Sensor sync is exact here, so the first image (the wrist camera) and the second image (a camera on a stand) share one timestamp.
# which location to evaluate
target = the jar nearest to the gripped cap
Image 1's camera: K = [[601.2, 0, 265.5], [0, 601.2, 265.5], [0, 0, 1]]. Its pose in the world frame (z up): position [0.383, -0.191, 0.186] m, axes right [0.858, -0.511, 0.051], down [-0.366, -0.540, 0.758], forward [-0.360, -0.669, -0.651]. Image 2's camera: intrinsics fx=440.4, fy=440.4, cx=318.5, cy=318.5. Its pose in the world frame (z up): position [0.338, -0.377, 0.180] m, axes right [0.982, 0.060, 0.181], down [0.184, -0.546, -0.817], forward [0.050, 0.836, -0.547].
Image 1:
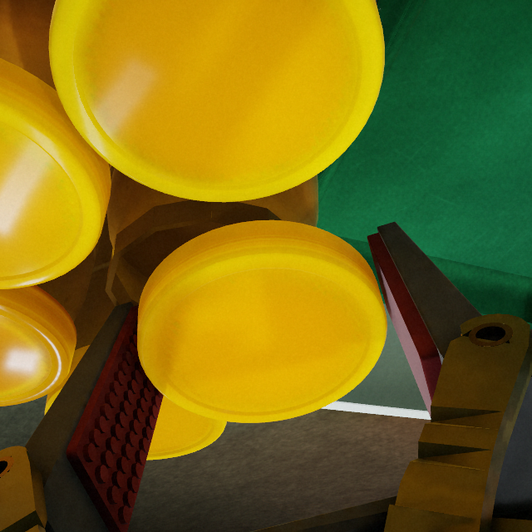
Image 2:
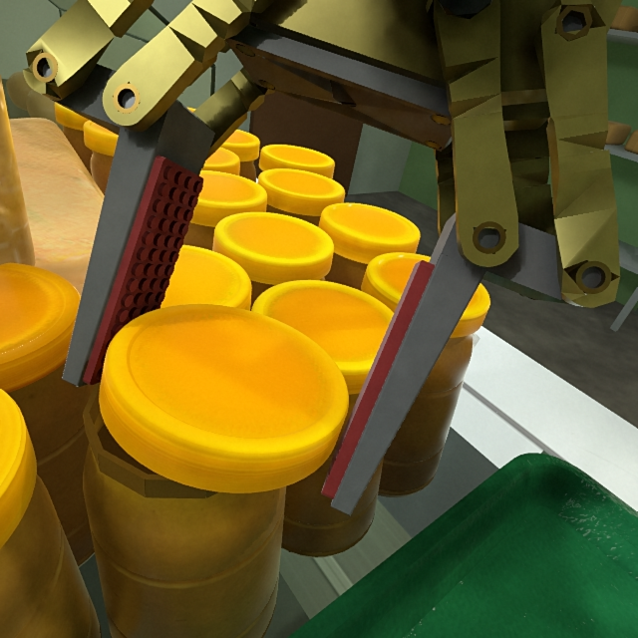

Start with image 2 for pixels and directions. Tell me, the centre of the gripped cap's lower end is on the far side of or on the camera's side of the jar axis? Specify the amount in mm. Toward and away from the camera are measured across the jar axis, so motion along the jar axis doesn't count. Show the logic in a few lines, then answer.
Image 2: leading end at [228, 395], jar at [190, 399]
Image 1: leading end at [260, 318], jar at [210, 291]
Let g be the gap along the axis, d the offset away from image 2's camera, and s the offset to the right in image 2
s ≈ 9.6 mm
In image 2 it looks 0.7 mm out along the axis: 0.71 g + 0.71 d - 0.04 s = 0.7
In image 1 it looks 6.4 mm out along the axis: 0.78 g - 0.42 d - 0.46 s = 6.4
Solving: g = 9.5 mm, d = -8.0 mm
Answer: 8.0 mm to the camera's side
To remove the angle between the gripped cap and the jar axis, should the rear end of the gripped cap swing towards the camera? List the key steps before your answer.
Leading end at [228, 395]
10 mm back along its center line: [237, 364]
If it were straight, that would be at [231, 365]
The difference has a component of 2.3 px away from the camera
At about 2.72 px/mm, that's 2.3 / 2.72 = 0.8 mm
Its rear end leans asin(0.8 / 10) = 5° that way, so its leading end points towards the camera
Answer: Yes
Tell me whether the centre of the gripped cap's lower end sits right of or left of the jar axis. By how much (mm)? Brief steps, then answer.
Leading end at [228, 395], jar at [190, 399]
Gap along the axis ≈ 9.6 mm
Pushed straight on, it lands at [225, 421]
Its miss has a component of 36.7 px right
Scale that way ≈ 3.82 px/mm
Offset = 36.7 / 3.82 = 9.6 mm
Answer: 9.6 mm right
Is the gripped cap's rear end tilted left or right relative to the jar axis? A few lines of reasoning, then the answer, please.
Leading end at [228, 395]
10 mm back along its center line: [237, 364]
If it were straight, that would be at [231, 365]
The difference has a component of 6.1 px right
At about 4.2 px/mm, that's 6.1 / 4.2 = 1.5 mm
Its rear end leans asin(1.5 / 10) = 9° that way, so its leading end points left
Answer: Right
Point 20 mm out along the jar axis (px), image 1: [209, 358]
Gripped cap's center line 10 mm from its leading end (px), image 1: [264, 348]
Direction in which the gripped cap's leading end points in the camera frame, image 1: [-0.10, -0.64, 0.76]
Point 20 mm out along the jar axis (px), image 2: [192, 341]
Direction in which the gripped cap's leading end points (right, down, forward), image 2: [-0.31, 0.85, 0.44]
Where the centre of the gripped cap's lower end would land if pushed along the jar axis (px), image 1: [258, 287]
